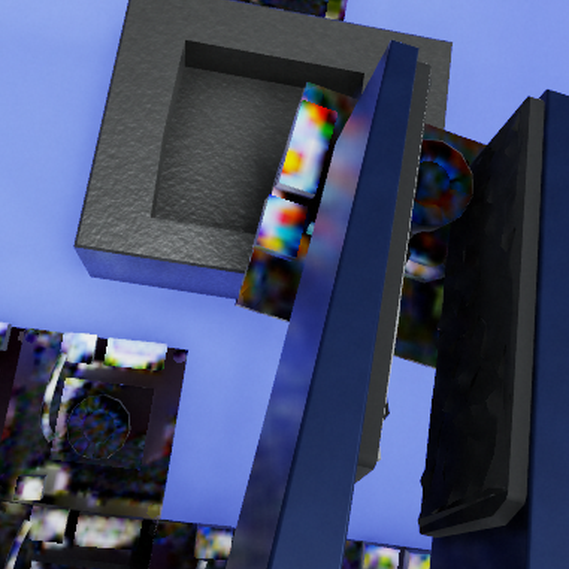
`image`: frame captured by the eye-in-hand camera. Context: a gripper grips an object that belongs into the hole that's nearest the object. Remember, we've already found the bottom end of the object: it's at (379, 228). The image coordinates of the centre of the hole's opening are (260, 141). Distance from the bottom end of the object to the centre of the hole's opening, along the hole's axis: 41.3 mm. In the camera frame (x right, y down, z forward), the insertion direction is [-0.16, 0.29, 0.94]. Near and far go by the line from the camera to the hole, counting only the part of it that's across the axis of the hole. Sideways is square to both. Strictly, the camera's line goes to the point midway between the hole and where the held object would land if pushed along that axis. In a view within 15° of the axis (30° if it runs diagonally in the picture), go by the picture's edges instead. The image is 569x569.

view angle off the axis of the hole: 18°
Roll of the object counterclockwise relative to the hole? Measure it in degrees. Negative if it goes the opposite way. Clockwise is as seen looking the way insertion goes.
-8
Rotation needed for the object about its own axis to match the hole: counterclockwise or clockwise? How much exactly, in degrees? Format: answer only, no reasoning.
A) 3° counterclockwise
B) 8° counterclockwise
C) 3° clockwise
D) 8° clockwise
B
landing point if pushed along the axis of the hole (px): (336, 270)
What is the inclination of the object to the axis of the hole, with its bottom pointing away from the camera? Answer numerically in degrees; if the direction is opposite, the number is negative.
2
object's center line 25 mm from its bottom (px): (426, 202)
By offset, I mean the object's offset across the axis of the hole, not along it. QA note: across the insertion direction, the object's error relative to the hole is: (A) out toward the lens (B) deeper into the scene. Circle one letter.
A
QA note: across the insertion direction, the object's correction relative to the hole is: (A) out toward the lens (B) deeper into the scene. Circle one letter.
B
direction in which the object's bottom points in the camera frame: [-0.19, 0.23, 0.95]
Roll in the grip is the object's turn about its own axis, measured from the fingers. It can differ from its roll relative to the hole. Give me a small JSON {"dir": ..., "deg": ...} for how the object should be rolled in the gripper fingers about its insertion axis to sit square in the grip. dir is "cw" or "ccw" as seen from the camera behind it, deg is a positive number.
{"dir": "ccw", "deg": 3}
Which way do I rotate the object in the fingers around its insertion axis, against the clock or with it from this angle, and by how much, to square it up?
Against the clock, 3°
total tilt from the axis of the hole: 4°
